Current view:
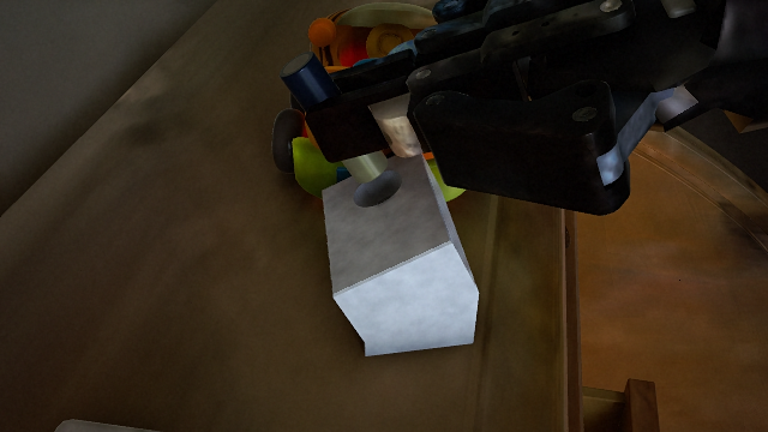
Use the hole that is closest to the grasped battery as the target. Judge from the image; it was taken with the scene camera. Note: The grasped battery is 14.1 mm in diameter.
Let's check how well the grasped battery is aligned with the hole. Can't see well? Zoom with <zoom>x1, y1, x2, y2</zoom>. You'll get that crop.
<zoom>230, 20, 460, 250</zoom>
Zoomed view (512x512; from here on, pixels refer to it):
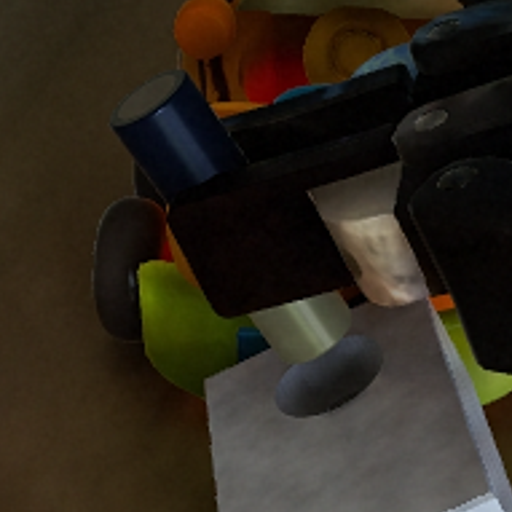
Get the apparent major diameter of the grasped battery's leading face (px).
84 px
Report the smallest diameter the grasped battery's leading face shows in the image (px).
40 px
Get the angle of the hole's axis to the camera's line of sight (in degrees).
58.8°
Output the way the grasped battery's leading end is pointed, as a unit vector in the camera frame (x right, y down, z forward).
[0.50, 0.69, 0.52]
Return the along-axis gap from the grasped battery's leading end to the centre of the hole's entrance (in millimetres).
2.5 mm
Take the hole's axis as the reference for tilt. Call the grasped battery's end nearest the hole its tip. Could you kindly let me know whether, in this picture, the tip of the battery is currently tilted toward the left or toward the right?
The tip is tilted toward the right.
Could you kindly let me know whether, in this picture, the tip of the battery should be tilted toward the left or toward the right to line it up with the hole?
The tip should be tilted toward the left.
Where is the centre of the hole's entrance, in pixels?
(329, 375)
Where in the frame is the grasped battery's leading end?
(320, 340)
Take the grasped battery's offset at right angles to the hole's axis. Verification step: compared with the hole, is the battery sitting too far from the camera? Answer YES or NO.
YES
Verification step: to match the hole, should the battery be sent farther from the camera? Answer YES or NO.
NO
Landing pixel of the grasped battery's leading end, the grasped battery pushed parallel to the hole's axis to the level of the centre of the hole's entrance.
(326, 352)
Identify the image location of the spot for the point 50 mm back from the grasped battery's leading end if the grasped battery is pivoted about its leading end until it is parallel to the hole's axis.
(173, 86)
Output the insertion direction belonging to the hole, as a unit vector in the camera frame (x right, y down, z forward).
[0.43, 0.72, 0.55]
